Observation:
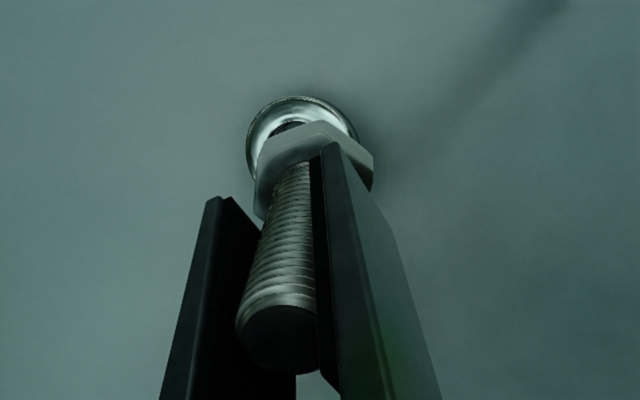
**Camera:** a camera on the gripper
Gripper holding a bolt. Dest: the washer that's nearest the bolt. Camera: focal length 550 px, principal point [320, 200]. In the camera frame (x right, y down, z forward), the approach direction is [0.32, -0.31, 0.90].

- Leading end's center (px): [315, 174]
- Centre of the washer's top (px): [298, 156]
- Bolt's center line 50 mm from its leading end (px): [296, 284]
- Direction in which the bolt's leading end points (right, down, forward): [0.06, -0.47, 0.88]
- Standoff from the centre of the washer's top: 15 mm
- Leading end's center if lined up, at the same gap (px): [280, 169]
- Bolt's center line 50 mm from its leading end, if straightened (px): [231, 244]
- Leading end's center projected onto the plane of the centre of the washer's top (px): [330, 161]
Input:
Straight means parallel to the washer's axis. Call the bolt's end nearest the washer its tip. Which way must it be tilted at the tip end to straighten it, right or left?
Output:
right
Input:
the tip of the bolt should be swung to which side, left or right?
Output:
right
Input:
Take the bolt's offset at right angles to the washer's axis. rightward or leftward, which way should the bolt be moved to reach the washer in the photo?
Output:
leftward
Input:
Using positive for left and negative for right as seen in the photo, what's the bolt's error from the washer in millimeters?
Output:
-10 mm
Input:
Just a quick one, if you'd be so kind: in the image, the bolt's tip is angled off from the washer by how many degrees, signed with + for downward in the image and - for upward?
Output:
-9°
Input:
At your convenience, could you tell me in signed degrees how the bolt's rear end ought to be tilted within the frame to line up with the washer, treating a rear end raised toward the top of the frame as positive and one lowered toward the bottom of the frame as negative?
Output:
+9°
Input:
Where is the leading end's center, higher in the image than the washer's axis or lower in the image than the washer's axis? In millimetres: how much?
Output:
Lower, 1 mm
